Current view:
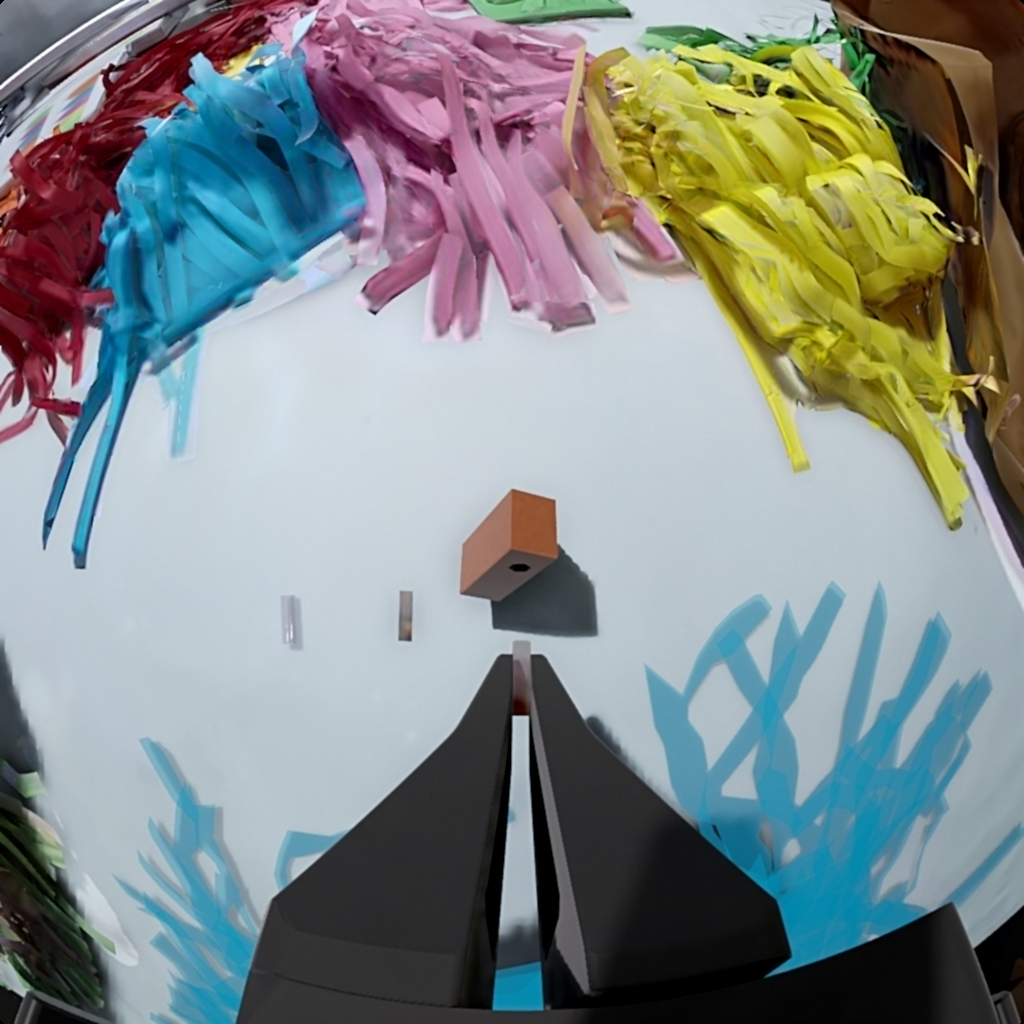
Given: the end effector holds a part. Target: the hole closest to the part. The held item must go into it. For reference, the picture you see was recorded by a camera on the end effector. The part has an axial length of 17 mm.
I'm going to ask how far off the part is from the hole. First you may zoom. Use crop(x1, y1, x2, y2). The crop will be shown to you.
crop(360, 550, 590, 780)
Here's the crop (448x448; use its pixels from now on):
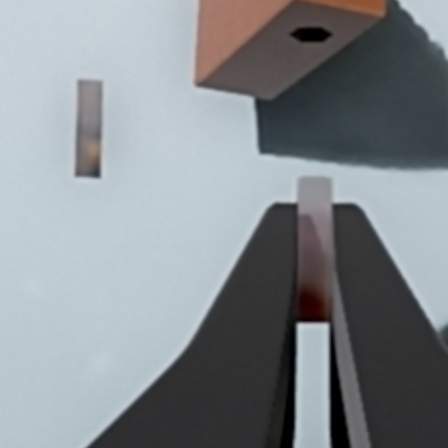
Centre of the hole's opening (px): (311, 34)
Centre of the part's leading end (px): (314, 178)
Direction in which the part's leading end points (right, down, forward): [0.01, -0.92, 0.40]
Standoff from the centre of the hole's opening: 0.0193 m
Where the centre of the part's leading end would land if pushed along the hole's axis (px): (315, 27)
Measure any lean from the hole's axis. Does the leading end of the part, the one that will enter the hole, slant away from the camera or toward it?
toward
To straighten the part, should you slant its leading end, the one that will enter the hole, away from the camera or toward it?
away
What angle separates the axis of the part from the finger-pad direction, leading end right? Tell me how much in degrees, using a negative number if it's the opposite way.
0
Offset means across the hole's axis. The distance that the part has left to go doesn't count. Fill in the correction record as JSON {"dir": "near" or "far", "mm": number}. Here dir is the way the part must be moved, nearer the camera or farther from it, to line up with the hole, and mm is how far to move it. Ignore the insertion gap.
{"dir": "far", "mm": 2.3}
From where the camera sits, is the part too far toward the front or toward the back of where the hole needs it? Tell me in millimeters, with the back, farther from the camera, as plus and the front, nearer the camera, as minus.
-2.3 mm
